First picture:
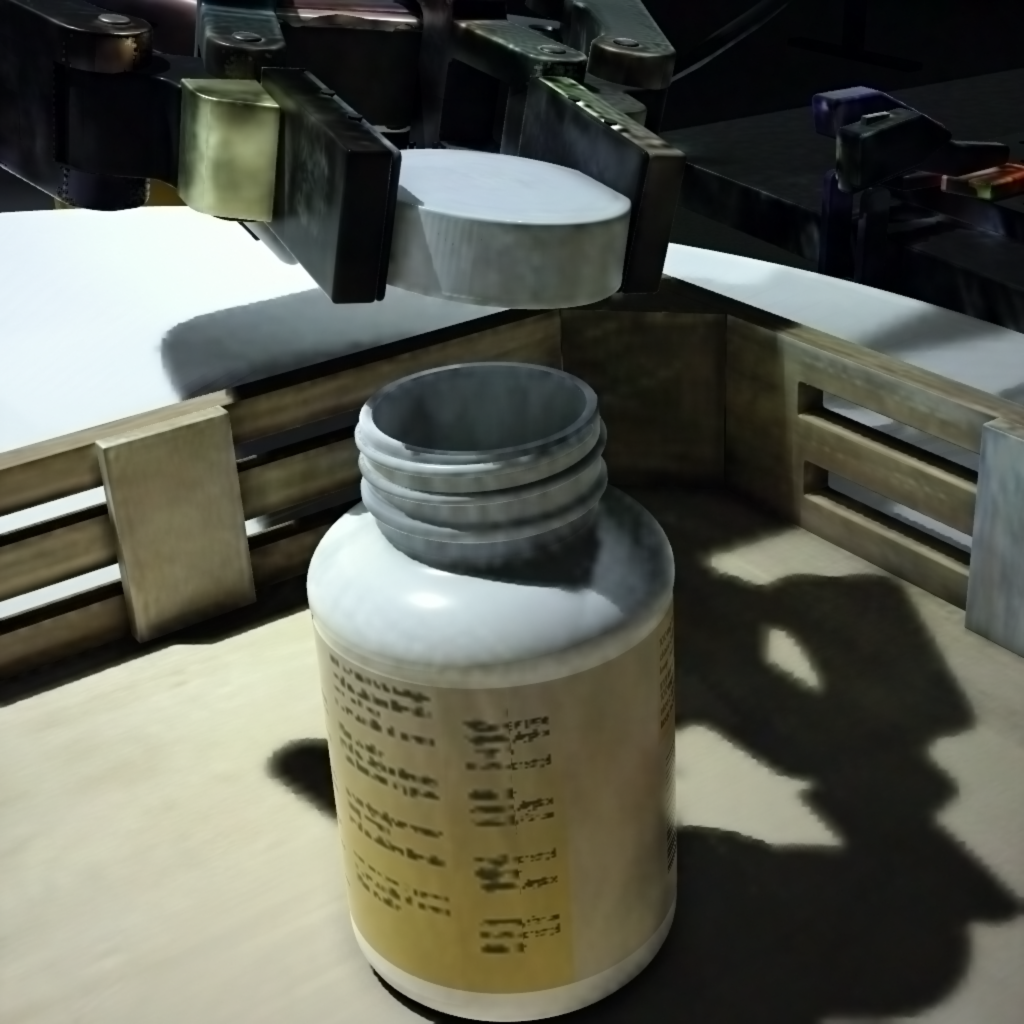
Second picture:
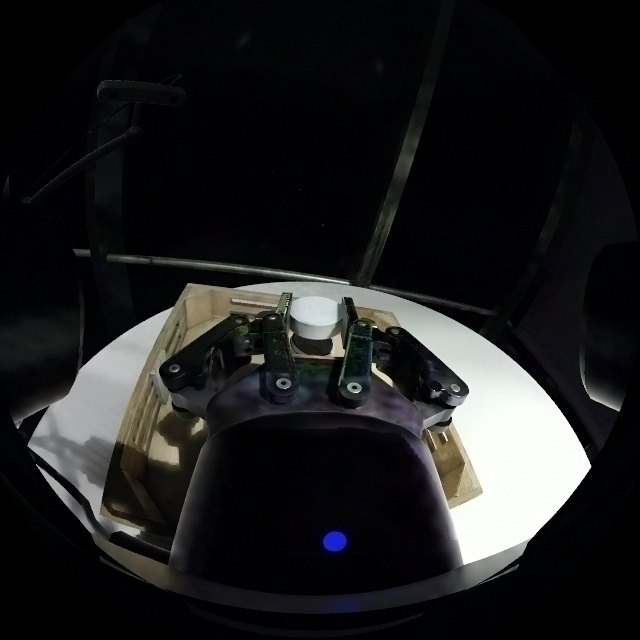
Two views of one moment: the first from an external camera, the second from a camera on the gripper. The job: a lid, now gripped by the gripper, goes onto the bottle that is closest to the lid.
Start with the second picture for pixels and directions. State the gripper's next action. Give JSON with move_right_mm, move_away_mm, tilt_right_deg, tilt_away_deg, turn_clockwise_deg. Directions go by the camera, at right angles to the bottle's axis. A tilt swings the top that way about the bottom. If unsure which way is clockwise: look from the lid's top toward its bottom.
{"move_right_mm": 2.9, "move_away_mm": 4.6, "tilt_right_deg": 10, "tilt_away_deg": -1, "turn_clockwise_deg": 0}

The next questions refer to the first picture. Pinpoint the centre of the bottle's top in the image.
(480, 406)

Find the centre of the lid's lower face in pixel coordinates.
(482, 263)

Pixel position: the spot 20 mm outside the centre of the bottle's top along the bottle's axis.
(471, 274)

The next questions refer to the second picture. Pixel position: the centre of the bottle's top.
(313, 340)

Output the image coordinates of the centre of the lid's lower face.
(315, 323)

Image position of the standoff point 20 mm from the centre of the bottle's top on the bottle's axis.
(320, 320)

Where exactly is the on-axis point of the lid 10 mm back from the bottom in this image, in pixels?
(316, 311)

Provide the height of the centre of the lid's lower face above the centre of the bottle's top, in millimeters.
19.7 mm

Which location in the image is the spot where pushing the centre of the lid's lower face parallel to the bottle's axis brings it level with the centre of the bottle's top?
(309, 342)

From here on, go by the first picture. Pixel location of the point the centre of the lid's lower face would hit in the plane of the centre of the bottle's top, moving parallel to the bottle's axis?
(490, 391)

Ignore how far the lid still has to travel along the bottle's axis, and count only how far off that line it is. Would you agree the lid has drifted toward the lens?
No

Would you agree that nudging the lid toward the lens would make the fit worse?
No
